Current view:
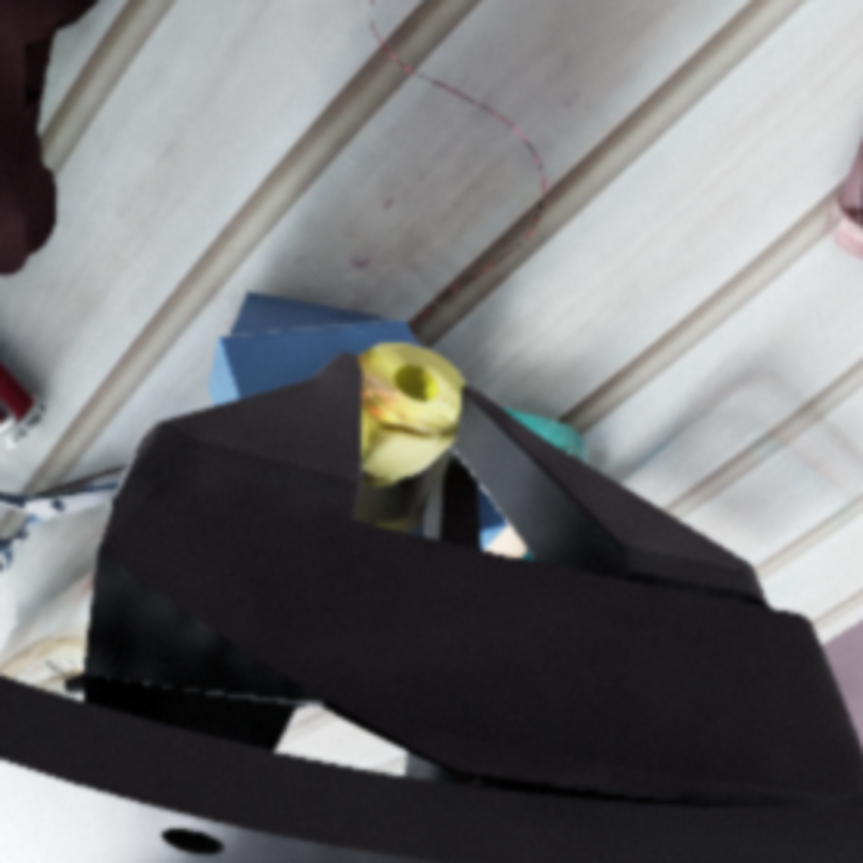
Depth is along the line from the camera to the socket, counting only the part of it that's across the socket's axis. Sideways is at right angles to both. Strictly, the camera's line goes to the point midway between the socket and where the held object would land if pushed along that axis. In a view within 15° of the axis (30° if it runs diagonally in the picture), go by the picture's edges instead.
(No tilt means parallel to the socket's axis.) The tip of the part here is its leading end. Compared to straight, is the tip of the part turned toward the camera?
Yes

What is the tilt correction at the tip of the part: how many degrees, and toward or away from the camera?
4.6° away from the camera
